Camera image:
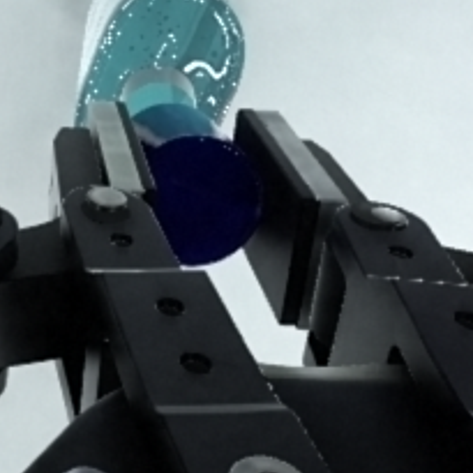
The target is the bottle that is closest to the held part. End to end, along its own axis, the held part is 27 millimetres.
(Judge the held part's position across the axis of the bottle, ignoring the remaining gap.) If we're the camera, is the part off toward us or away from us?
away from us
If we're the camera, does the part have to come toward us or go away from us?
toward us
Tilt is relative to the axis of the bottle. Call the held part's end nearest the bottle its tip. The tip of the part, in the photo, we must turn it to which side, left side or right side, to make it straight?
right
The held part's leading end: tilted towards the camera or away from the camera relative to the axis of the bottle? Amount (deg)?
away, 6.8°
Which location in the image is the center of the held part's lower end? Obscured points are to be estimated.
(168, 158)
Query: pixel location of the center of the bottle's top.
(156, 100)
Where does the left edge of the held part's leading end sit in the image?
(111, 164)
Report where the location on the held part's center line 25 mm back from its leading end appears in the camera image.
(192, 200)
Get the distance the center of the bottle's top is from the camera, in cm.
19.2 cm
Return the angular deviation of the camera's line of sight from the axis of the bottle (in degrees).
20.3°
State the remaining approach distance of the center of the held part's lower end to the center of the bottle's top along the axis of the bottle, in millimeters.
16 mm
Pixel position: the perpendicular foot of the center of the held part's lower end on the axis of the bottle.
(159, 128)
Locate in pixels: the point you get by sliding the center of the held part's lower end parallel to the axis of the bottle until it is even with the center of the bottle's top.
(165, 128)
